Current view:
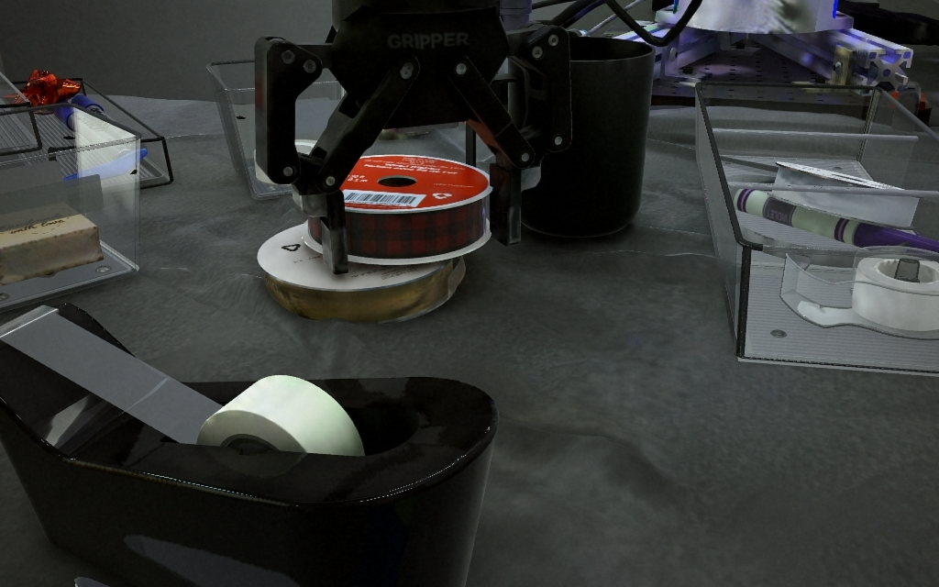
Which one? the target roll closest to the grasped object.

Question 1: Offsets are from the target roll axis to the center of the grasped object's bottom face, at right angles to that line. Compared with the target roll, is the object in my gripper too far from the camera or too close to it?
It's too far from the camera.

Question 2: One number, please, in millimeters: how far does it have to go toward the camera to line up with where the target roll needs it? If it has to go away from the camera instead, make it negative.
+9.9 mm

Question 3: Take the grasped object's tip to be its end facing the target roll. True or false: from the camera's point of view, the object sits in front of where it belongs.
False

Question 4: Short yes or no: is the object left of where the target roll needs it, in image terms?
No

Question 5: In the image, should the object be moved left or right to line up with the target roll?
Left
